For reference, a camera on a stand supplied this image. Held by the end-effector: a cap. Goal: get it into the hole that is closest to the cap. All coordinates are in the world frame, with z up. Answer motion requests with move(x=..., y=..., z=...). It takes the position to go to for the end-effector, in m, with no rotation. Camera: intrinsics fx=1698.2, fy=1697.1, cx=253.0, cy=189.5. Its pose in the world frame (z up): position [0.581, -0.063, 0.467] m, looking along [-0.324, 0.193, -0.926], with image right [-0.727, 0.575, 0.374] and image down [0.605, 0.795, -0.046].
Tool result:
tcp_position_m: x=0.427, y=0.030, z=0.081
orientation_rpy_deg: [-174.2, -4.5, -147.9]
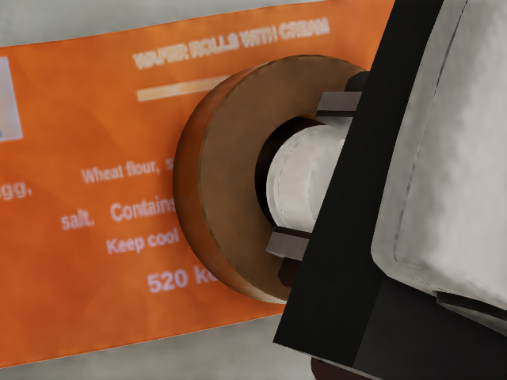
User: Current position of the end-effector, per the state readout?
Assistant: x=0.427, y=0.030, z=0.081
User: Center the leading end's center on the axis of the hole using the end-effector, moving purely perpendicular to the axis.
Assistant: move(x=0.426, y=0.028, z=0.081)
